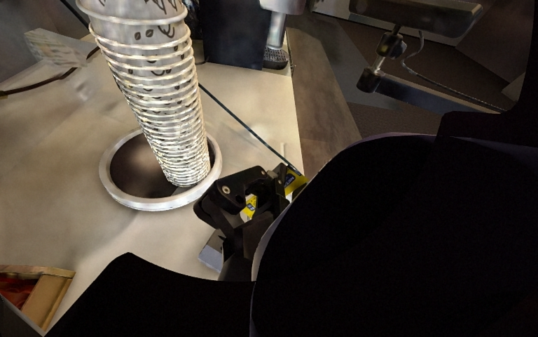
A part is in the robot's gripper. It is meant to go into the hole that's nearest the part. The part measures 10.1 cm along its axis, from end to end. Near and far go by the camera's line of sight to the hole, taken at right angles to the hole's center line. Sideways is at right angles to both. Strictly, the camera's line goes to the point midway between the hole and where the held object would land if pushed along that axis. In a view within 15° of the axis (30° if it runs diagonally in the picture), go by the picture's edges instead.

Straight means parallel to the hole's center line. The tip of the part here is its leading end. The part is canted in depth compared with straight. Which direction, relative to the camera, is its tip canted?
Away from the camera
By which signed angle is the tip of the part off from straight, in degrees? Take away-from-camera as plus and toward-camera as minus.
+1.8°
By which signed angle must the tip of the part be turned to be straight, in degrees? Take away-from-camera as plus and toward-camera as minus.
-1.8°
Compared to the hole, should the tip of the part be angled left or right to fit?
Right.
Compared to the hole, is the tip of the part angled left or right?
Left.
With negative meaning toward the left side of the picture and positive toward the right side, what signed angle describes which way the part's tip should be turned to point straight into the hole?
+9.3°
